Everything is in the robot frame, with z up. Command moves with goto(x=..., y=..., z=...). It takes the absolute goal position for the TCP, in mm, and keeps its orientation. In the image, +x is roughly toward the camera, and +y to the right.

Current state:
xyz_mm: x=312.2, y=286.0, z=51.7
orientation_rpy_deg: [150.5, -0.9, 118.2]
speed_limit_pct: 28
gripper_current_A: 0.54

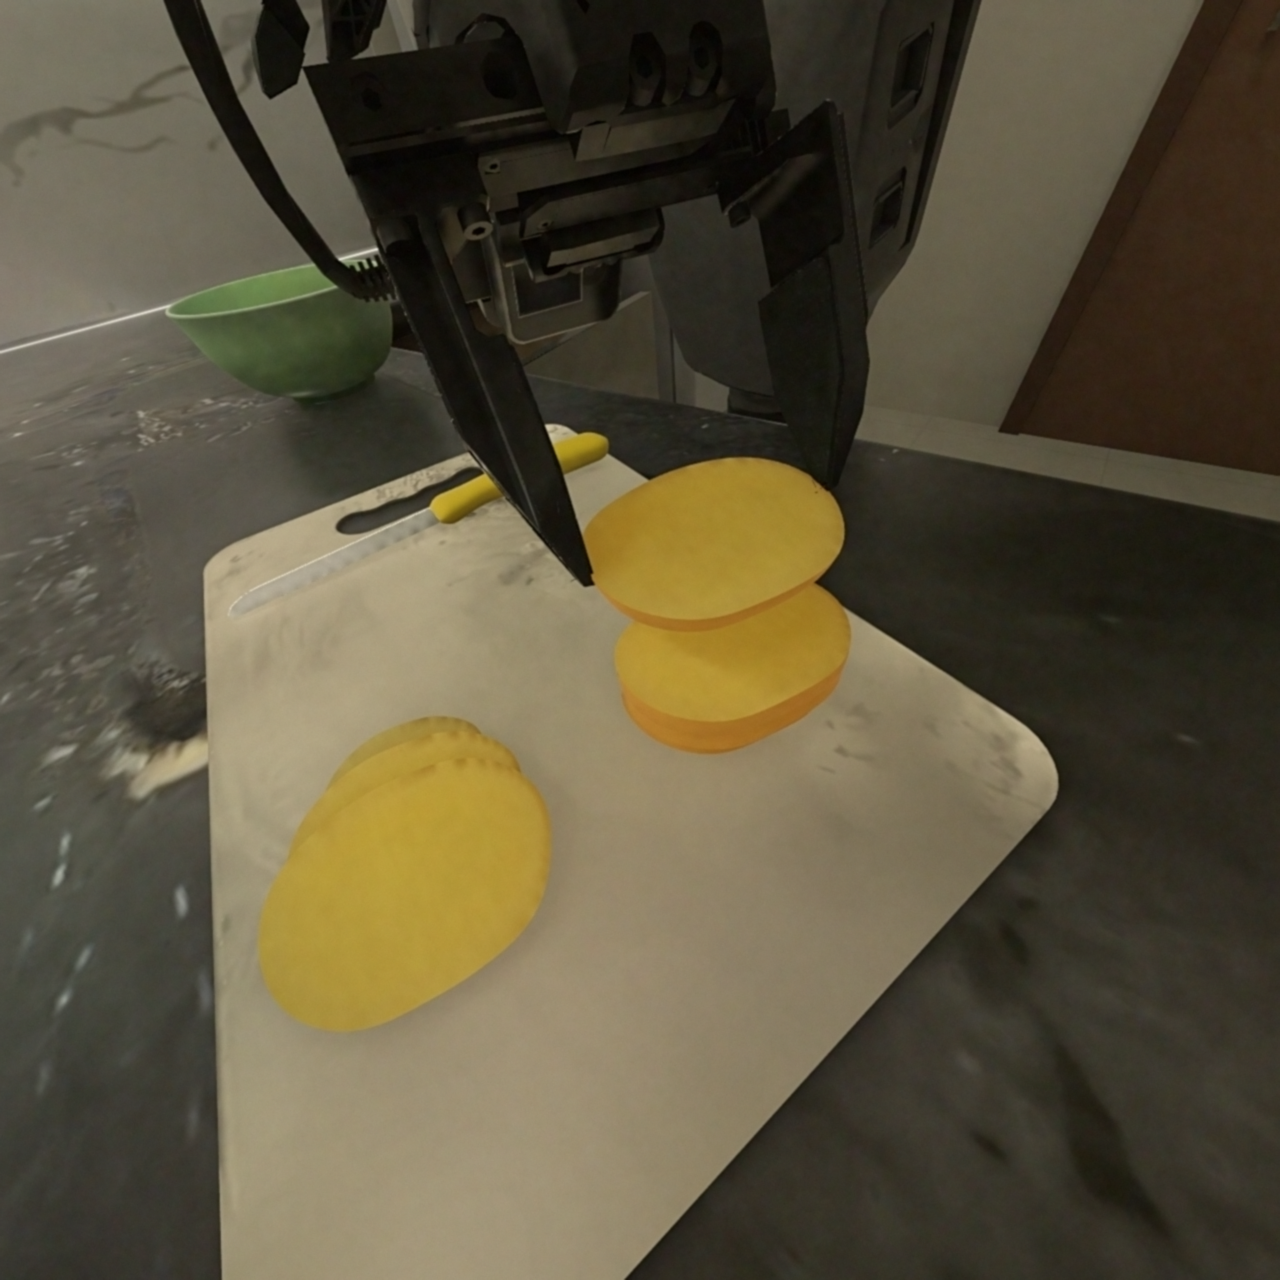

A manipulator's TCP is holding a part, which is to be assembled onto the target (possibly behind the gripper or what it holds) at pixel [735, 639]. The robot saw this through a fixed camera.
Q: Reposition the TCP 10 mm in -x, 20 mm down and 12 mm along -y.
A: goto(x=302.2, y=274.0, z=31.7)

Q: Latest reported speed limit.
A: 28%
